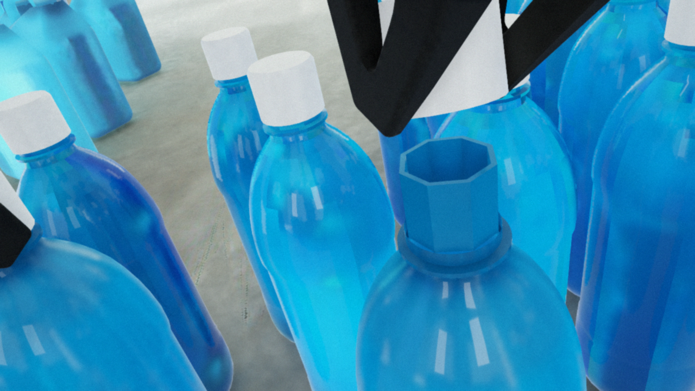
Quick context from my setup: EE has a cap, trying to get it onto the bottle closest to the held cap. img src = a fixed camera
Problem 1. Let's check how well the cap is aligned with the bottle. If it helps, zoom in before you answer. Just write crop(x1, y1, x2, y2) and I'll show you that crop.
crop(330, 50, 560, 280)
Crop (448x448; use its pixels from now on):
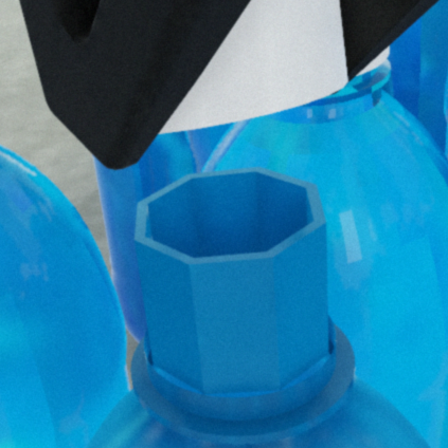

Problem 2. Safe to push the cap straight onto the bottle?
Not yet. Swing the cap's back end 4 degrees right and 15 degrees closer to the camera, pivoting on its leading end. Then guide it straight on.
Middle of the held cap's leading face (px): (214, 103)
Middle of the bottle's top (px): (226, 211)
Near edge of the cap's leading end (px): (213, 126)
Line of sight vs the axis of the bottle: 60 degrees
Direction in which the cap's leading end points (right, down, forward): [0.21, 0.93, 0.30]
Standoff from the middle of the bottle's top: 15 mm
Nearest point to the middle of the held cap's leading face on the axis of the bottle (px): (217, 102)
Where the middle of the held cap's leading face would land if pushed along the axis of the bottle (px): (223, 212)
